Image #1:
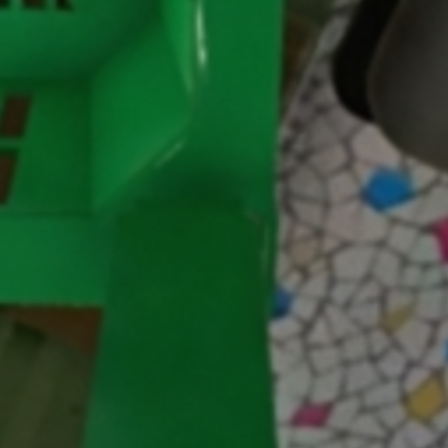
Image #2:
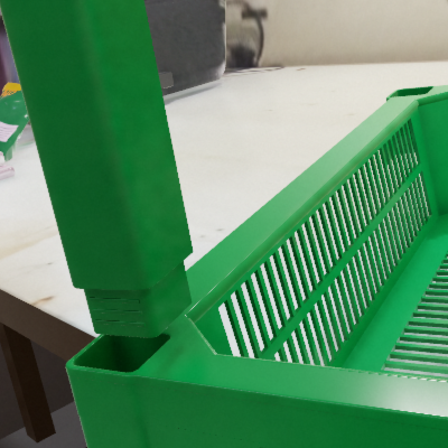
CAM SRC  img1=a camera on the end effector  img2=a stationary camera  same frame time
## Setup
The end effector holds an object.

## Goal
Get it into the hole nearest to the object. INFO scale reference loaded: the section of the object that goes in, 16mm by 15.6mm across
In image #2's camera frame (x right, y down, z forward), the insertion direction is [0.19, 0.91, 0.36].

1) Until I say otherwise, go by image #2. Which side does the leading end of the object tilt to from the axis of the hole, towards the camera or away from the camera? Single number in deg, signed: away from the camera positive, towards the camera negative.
-0.5
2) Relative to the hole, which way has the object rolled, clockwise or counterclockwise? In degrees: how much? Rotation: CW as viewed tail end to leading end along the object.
1.2 degrees counterclockwise
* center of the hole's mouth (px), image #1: (212, 264)
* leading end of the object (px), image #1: (190, 249)
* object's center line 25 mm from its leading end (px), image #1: (188, 318)
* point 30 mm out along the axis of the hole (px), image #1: (212, 345)
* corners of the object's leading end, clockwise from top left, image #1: (134, 196), (246, 197), (244, 300), (136, 299)
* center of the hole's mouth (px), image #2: (122, 350)
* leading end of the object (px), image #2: (142, 318)
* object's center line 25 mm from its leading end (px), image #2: (116, 205)
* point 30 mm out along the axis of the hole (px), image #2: (91, 216)
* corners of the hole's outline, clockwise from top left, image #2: (69, 364), (112, 329), (173, 335), (133, 373)
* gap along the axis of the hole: 6.1 mm
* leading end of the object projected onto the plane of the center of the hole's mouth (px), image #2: (148, 344)
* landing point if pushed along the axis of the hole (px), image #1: (191, 234)
